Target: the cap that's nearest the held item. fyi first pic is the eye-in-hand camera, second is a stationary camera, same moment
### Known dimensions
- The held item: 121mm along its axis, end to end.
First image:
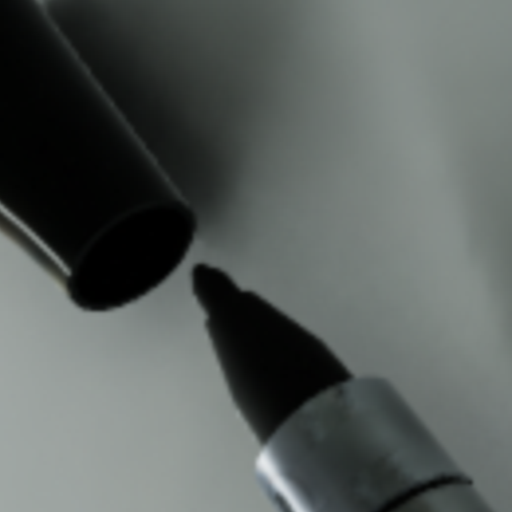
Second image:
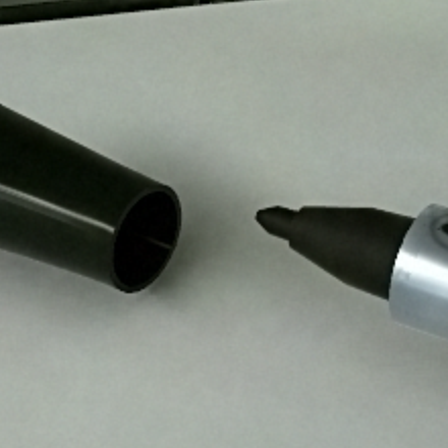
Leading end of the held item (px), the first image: (196, 267)
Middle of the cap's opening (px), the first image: (132, 255)
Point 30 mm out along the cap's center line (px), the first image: (295, 460)
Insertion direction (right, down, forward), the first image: [-0.59, -0.67, 0.45]
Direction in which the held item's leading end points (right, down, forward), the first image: [-0.56, -0.66, 0.51]
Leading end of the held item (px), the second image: (256, 214)
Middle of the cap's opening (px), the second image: (145, 239)
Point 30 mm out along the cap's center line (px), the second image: (336, 321)
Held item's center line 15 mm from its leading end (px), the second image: (355, 245)
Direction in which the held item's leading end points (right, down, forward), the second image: [-0.83, -0.31, 0.47]
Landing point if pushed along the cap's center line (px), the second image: (189, 188)
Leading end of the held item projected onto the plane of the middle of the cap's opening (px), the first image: (134, 191)

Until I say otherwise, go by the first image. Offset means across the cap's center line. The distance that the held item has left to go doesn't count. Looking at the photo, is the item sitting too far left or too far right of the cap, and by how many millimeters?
Too far right, 4.3 mm

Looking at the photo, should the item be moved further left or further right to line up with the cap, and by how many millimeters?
Further left, 4.3 mm

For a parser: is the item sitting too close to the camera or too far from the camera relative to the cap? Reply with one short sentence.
It is too close to the camera.

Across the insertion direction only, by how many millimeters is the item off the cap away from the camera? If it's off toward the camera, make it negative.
-9.2 mm

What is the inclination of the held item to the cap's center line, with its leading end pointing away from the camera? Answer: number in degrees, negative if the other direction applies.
4

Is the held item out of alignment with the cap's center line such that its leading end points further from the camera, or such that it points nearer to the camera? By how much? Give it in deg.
4 deg further
